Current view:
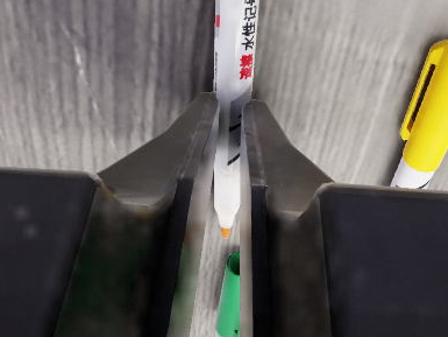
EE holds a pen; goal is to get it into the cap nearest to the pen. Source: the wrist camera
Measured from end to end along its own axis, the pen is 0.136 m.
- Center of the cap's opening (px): (242, 263)
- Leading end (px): (225, 237)
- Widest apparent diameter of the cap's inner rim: 26 px
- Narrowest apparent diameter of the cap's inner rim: 22 px
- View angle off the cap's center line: 36°
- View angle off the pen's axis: 37°
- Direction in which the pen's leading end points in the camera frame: [-0.07, 0.80, 0.60]
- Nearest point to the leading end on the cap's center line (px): (246, 238)
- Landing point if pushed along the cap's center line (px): (221, 262)
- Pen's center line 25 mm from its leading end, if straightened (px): (233, 185)

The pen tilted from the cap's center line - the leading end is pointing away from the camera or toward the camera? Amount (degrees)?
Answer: 1° away

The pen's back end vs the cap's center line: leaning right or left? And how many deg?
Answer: 4° left

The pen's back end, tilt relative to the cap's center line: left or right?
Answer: Left

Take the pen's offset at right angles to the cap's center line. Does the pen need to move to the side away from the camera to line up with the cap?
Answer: Yes

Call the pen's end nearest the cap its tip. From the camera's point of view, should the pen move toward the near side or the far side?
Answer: Toward the far side.
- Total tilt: 4°
